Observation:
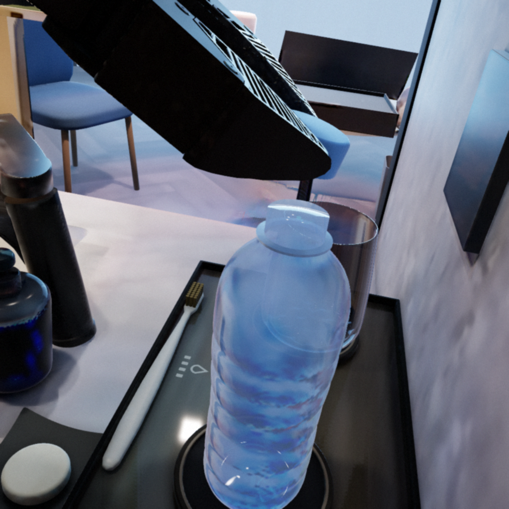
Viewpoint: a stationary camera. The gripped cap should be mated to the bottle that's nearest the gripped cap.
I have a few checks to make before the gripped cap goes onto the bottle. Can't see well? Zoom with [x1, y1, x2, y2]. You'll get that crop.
[200, 110, 380, 290]
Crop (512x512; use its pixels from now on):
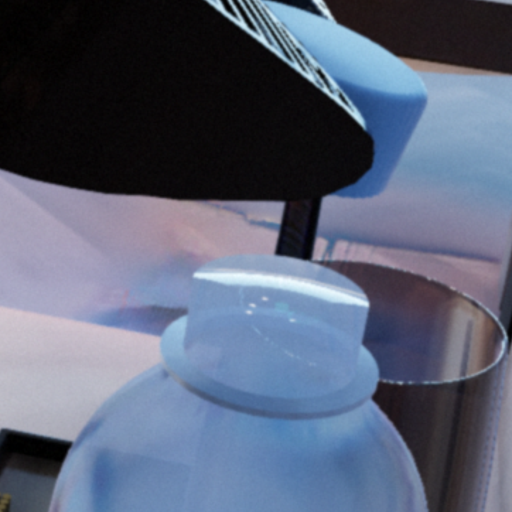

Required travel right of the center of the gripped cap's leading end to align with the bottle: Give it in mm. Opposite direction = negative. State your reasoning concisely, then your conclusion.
Bottom at (281, 141), bottle at (280, 291)
Gap along the axis ≈ 22.6 mm
Pushed straight on, it lands at (256, 294)
Its miss has a component of 23.5 px left
Scale that way ≈ 7.11 px/mm
Offset = 23.5 / 7.11 = 3.3 mm
So: 3.3

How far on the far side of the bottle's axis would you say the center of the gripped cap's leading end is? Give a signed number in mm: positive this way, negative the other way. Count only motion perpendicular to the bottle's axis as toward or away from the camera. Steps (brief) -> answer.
Bottom at (281, 141), bottle at (280, 291)
Gap along the axis ≈ 22.6 mm
Pushed straight on, it lands at (256, 294)
Its miss has a component of 6.1 px closer to the camera
Scale that way ≈ 3.0 px/mm
Offset = 6.1 / 3.0 = 2.0 mm
So: -2.0

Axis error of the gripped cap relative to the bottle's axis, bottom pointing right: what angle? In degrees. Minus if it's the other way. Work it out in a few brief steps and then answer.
Bottom at (281, 141)
10 mm back along its center line: (311, 72)
If it were straight, that would be at (293, 67)
The difference has a component of 18.5 px right
At about 7.73 px/mm, that's 18.5 / 7.73 = 2.4 mm
Its back end leans asin(2.4 / 10) = 14° that way, so its bottom points left
So: -14
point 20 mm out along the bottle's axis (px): (303, 158)
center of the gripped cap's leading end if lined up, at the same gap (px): (307, 140)
